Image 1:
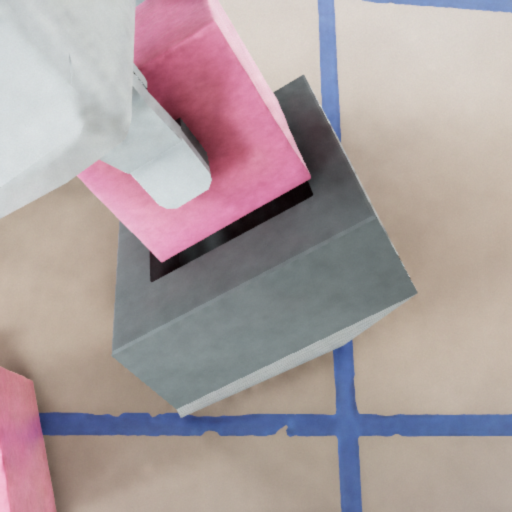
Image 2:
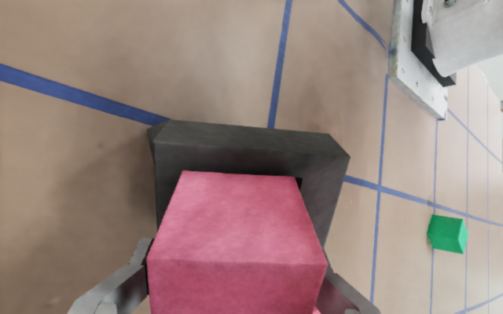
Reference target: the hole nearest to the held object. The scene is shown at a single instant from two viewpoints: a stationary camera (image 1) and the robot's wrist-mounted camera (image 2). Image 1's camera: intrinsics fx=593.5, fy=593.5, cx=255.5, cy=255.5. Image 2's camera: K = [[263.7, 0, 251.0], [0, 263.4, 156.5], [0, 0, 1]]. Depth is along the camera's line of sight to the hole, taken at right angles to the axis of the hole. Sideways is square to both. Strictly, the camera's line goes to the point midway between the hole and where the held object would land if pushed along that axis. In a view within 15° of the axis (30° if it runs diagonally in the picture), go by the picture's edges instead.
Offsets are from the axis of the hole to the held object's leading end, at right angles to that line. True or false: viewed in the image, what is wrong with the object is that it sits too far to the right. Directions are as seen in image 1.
True
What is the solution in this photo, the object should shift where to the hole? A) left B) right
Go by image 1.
A
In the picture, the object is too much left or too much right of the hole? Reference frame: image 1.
Too much right
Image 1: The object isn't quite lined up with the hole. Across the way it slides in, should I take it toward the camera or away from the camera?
toward
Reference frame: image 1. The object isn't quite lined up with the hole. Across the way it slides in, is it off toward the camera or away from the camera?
away
